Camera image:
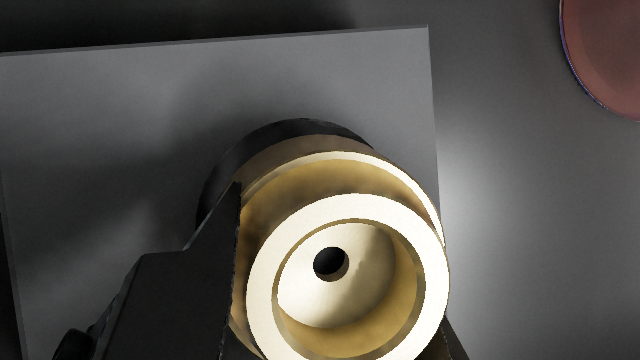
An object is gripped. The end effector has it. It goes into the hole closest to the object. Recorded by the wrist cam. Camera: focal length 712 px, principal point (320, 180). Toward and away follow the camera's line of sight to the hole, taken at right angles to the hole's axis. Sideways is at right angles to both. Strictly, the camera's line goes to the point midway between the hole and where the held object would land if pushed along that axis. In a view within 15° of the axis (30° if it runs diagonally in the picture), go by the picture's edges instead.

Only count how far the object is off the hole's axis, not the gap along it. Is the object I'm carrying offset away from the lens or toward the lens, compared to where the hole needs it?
It's offset away from the lens.
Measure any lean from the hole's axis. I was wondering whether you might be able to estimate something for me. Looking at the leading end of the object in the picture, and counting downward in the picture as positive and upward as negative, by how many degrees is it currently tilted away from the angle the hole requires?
-9°
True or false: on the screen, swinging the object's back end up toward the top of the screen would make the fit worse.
False
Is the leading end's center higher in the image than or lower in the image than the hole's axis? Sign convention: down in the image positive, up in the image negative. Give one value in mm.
1.1
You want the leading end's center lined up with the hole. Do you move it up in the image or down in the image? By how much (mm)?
Up, 1.1 mm
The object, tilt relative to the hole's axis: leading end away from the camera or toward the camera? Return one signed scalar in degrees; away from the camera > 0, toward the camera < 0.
1
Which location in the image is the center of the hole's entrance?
(302, 225)
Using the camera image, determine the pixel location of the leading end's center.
(315, 239)
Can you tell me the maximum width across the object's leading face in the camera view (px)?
215 px
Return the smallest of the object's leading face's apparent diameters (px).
199 px
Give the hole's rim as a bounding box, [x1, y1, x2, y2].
[195, 118, 399, 329]
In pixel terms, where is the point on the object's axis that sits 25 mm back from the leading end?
(347, 289)
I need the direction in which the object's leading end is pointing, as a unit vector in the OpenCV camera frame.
[-0.20, -0.23, 0.95]
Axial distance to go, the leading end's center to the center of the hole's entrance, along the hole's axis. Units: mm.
5.4 mm
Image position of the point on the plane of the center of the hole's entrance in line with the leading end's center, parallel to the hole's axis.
(307, 234)
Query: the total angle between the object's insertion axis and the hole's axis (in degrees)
9°
